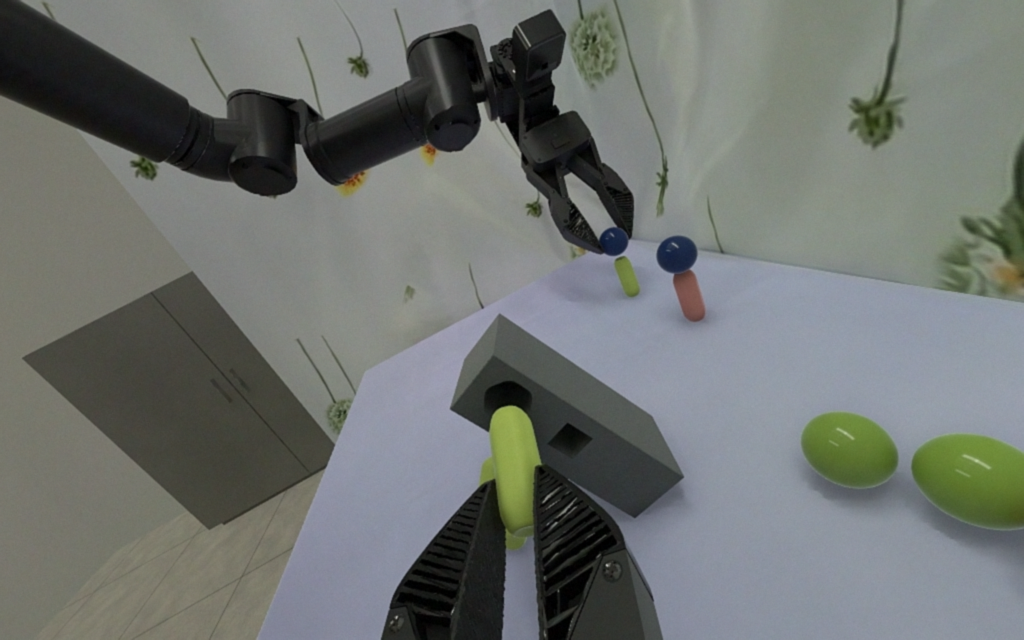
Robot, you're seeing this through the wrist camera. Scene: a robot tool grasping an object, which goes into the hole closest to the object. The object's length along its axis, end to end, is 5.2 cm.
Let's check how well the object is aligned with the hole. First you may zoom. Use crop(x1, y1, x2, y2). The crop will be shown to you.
crop(380, 330, 650, 600)
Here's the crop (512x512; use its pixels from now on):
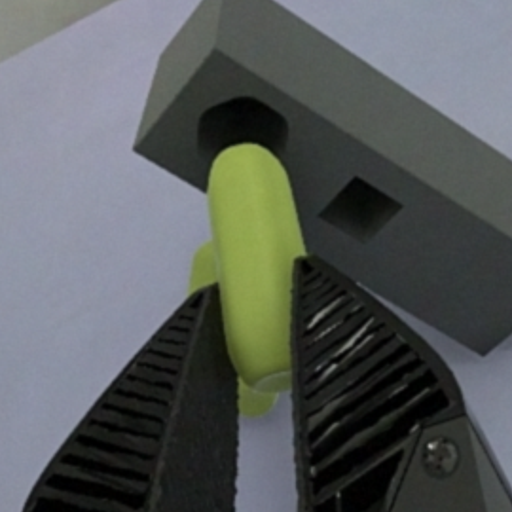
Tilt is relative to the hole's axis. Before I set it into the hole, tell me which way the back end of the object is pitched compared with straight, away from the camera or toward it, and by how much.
Away from the camera by 20°
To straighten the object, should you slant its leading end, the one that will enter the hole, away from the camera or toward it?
away
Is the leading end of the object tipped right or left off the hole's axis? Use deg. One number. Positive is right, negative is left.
-12
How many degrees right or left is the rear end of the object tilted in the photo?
12° right.
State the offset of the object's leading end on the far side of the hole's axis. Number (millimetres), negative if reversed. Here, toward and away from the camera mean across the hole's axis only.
0
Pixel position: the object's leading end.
(241, 157)
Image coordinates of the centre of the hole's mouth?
(242, 138)
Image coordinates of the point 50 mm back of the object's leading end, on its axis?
(280, 369)
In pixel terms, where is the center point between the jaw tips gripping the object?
(265, 278)
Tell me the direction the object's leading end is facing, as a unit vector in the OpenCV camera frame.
[-0.16, -0.67, 0.72]
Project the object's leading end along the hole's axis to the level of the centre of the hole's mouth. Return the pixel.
(242, 138)
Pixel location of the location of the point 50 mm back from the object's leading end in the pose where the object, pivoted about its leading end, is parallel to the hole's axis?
(232, 321)
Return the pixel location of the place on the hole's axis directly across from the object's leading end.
(240, 157)
